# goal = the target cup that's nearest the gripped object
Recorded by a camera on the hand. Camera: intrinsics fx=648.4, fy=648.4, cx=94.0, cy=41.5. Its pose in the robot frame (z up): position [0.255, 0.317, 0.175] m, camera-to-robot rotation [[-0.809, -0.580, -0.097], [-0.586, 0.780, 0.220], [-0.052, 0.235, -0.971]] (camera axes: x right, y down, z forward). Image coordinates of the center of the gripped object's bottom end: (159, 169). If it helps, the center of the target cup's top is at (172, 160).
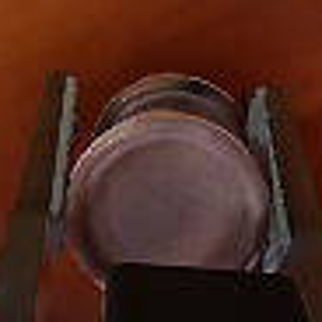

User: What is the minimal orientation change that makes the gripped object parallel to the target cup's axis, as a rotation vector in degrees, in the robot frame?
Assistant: [-3, -1, 0]
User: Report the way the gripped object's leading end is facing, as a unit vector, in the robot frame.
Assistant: [-0.02, 0.05, -1.00]
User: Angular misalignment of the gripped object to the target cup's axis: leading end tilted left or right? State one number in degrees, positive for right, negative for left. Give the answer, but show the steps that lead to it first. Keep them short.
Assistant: Leading end at (159, 169)
20 mm back along its center line: (165, 206)
If it were straight, that would be at (164, 210)
The difference has a component of 2.2 px right
At about 4.83 px/mm, that's 2.2 / 4.83 = 0.5 mm
Its tail end leans asin(0.5 / 20) = 1° that way, so its leading end points left
Answer: -1
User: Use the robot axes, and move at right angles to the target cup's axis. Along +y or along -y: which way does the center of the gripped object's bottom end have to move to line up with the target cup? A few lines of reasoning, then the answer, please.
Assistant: Move right ≈ 3.5 mm, along [-0.71, -0.70, 0.00]
Move to the far side ≈ 0.2 mm, along [-0.70, 0.71, 0.00]
y: 3.5 × -0.7 + 0.2 × 0.71 = -2.3 mm
Answer: -y
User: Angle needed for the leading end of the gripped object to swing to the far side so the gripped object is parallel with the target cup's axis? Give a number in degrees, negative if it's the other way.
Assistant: -3
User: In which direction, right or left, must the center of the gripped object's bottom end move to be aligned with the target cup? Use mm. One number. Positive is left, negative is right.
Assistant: -3.5
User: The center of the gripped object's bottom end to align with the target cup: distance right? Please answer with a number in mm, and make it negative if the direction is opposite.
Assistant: +3.5
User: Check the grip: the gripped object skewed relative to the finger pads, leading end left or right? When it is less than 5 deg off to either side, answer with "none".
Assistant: none
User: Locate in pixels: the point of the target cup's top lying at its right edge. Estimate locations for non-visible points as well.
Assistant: (258, 150)
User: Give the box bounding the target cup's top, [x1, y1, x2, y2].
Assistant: [89, 80, 258, 235]
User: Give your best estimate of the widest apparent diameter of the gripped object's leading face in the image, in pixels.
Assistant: 127 px
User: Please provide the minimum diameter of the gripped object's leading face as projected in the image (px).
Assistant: 119 px
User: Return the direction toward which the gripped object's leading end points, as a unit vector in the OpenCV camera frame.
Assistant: [0.04, -0.18, 0.98]
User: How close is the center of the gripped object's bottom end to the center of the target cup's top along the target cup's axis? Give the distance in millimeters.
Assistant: 5.2 mm
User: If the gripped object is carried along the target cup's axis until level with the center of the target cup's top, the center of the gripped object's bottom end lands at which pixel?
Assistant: (158, 160)
